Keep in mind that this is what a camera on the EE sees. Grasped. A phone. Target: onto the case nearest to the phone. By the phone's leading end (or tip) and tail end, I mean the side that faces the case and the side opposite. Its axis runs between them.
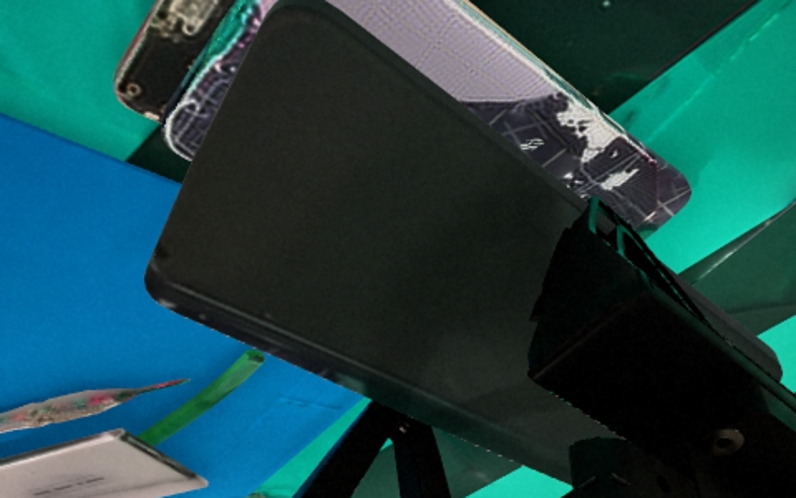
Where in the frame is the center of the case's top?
(473, 174)
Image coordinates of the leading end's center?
(502, 316)
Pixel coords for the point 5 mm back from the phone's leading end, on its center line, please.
(504, 330)
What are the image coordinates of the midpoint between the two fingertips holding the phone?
(500, 321)
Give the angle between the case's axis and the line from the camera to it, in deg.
44.9 degrees
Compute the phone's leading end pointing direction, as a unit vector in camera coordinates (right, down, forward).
[-0.09, -0.72, 0.68]
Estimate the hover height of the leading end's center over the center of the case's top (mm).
58 mm
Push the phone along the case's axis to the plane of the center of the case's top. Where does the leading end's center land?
(459, 154)
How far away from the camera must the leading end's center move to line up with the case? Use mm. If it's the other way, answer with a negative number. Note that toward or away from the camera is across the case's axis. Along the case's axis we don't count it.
+9
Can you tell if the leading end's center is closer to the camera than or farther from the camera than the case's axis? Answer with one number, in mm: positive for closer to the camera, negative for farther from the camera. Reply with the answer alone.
+9
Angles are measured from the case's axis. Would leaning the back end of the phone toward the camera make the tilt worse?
Yes
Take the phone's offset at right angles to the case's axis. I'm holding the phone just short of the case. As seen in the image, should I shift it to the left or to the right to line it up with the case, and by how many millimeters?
To the right, 2 mm
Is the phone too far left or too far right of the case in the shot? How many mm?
Left, 2 mm
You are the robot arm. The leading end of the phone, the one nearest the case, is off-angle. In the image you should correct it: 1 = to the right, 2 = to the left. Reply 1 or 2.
2
